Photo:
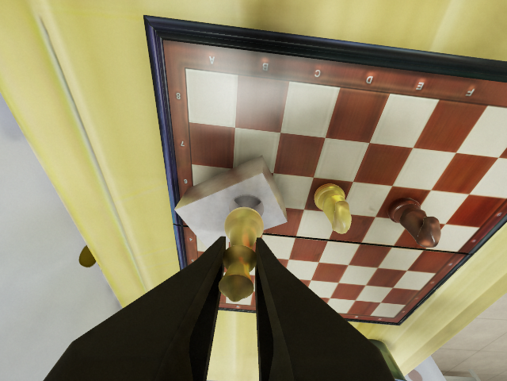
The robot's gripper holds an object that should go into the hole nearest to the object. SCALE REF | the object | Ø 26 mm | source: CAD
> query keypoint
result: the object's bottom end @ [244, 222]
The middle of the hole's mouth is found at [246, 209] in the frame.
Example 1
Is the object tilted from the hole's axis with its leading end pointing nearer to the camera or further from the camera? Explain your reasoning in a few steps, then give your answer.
If it were straight, the object would be seen about 41° from end-on
It's seen about 35° from end-on
Its tail end leans 41 - 35 = 6° nearer to the camera, so its leading end points further from the camera
Answer: further
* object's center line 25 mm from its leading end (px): [241, 247]
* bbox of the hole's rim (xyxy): [228, 194, 264, 222]
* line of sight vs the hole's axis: 37°
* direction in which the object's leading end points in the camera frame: [0.03, -0.42, 0.91]
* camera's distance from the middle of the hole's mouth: 14.8 cm
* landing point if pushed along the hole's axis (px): [246, 207]
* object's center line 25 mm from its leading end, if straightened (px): [241, 250]
